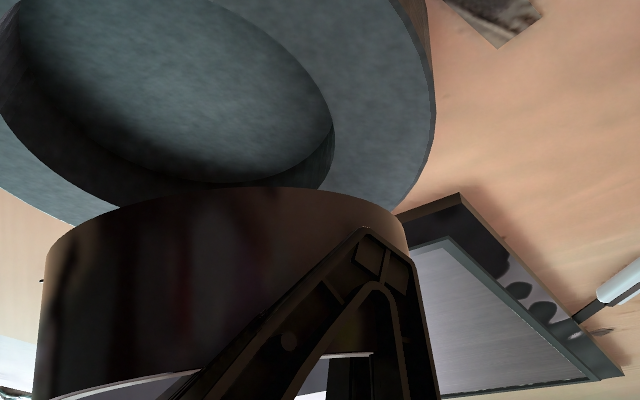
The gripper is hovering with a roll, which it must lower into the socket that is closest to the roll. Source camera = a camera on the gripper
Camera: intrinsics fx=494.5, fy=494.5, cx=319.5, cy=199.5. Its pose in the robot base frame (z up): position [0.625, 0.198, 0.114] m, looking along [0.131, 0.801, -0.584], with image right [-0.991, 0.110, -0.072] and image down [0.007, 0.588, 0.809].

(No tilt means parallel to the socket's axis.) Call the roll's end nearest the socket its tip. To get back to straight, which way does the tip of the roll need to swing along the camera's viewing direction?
Away from the camera
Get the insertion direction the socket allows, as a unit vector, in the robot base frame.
[0.00, 0.00, -1.00]
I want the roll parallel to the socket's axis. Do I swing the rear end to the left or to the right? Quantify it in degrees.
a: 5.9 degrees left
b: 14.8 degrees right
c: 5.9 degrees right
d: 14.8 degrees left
d
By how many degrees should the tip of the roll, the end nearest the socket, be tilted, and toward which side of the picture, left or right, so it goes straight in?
14.8° to the right
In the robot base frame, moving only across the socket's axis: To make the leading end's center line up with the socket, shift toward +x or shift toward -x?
+x
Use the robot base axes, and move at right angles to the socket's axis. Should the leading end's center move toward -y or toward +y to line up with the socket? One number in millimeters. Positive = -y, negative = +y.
+19.0
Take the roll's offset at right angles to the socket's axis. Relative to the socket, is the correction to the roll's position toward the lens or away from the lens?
Toward the lens
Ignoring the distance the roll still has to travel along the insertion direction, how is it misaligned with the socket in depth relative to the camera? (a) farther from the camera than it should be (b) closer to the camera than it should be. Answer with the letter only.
a
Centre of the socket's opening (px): x=169, y=135
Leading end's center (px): x=237, y=265
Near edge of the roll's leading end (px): x=284, y=185
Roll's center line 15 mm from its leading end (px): x=241, y=324
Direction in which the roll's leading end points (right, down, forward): [-0.14, -0.89, 0.43]
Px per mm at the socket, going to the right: 4.1
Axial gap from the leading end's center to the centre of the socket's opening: 27.2 mm
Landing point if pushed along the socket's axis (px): x=253, y=180
